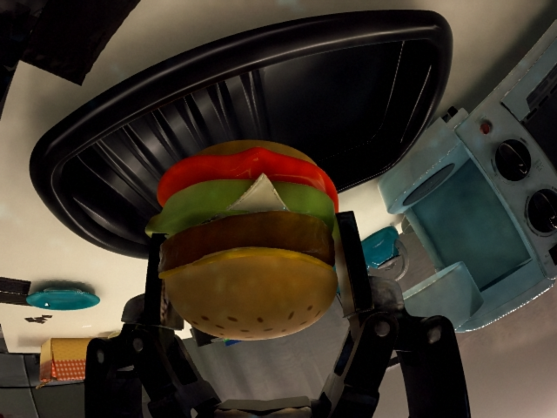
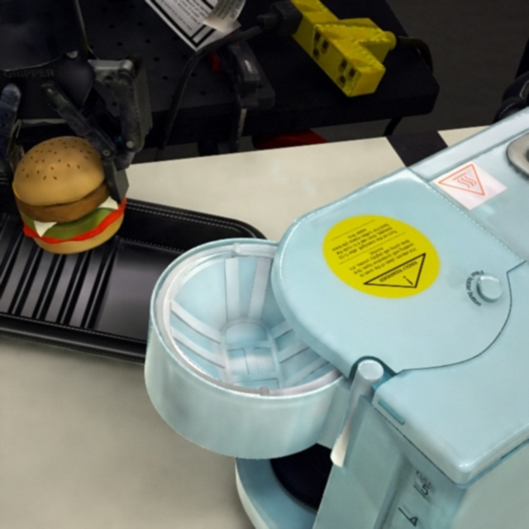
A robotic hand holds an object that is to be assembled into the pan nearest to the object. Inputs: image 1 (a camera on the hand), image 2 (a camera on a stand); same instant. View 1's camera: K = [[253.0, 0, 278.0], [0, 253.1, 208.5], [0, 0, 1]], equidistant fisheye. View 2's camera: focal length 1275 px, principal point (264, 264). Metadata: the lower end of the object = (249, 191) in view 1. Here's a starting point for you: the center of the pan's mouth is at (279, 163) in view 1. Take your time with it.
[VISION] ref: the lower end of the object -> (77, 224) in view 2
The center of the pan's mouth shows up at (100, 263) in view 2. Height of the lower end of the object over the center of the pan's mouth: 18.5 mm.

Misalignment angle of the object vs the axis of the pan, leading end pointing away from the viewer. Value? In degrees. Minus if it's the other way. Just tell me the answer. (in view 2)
-6

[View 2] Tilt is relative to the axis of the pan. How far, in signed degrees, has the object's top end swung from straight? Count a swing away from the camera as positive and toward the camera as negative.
+6°

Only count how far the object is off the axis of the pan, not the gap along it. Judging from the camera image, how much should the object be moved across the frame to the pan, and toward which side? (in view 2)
18.0 mm toward the right

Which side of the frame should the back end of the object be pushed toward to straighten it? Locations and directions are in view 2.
Right

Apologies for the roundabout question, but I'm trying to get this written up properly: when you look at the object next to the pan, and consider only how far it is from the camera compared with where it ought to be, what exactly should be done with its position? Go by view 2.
Move it closer to the camera

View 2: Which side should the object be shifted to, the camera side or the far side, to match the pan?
The camera side, 18.8 mm.

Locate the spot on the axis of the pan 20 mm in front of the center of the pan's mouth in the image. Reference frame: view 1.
(294, 192)

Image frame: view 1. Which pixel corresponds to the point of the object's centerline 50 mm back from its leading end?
(254, 302)

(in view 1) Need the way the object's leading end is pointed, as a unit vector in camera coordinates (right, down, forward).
[-0.08, -0.88, 0.47]

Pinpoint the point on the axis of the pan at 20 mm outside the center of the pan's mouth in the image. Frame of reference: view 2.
(101, 243)

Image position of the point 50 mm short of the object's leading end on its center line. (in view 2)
(58, 168)

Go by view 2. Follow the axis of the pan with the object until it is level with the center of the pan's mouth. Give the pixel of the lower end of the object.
(76, 243)

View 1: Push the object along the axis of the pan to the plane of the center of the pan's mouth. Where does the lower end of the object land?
(237, 162)

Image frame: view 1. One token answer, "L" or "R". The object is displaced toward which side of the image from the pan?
L

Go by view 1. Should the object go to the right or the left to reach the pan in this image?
The right
